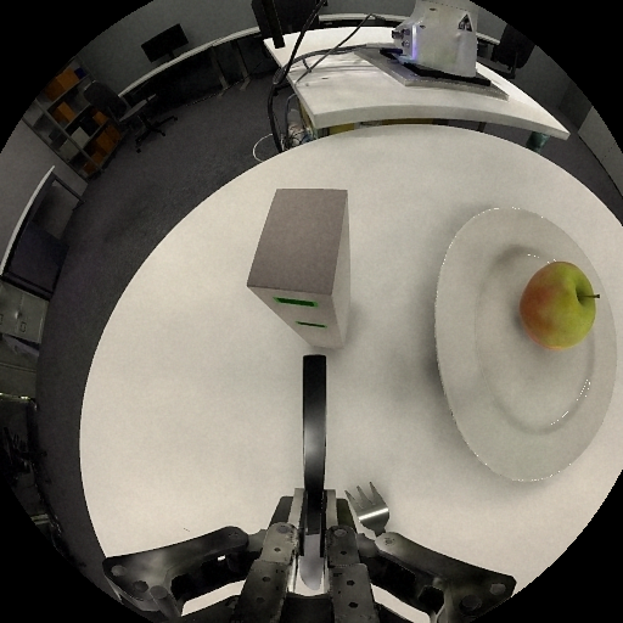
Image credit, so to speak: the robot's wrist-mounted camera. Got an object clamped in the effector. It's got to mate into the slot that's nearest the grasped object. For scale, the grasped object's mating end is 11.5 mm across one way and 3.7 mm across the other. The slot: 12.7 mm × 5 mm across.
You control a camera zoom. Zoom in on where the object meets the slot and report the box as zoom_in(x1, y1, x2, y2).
zoom_in(280, 290, 450, 460)
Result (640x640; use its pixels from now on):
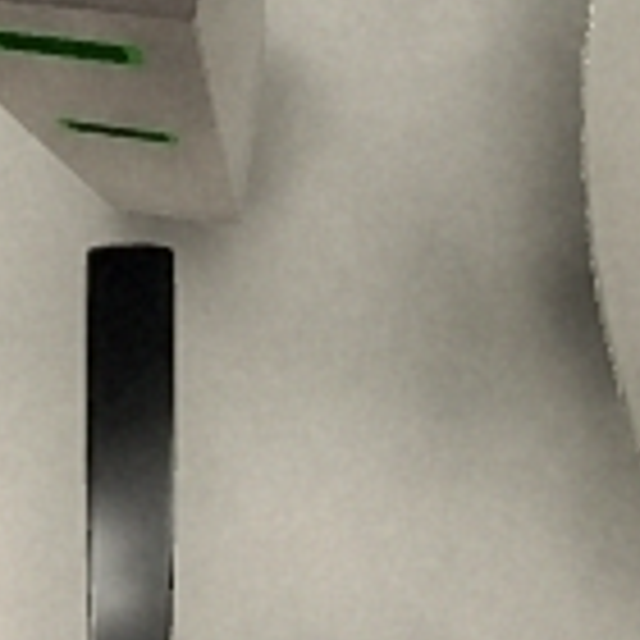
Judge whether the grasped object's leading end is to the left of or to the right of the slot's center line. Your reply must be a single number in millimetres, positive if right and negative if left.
+4
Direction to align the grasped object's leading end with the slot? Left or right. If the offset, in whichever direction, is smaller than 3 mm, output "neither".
left
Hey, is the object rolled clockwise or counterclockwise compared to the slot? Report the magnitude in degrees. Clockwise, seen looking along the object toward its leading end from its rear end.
21° clockwise
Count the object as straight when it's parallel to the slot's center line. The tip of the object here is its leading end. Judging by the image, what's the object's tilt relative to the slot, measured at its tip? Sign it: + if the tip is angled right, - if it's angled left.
-10°
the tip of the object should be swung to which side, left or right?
right
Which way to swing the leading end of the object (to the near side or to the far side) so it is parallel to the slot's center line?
far side
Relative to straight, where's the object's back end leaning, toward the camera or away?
It's leaning away from the camera.
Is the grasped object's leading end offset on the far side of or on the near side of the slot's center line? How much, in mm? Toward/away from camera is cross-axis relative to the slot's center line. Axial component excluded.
Unclear from this view: somewhere between 2 mm to the near side and 11 mm to the far side. I'd look again from closer, or from another side.
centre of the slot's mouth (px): (117, 132)
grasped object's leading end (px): (130, 245)
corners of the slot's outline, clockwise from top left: (64, 120), (165, 134), (169, 143), (73, 129)
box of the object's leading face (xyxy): [84, 242, 176, 247]
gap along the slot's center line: 14 mm
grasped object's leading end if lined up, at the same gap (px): (98, 238)
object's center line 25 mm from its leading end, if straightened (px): (95, 440)
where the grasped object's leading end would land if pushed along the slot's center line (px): (148, 140)
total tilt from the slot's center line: 15°
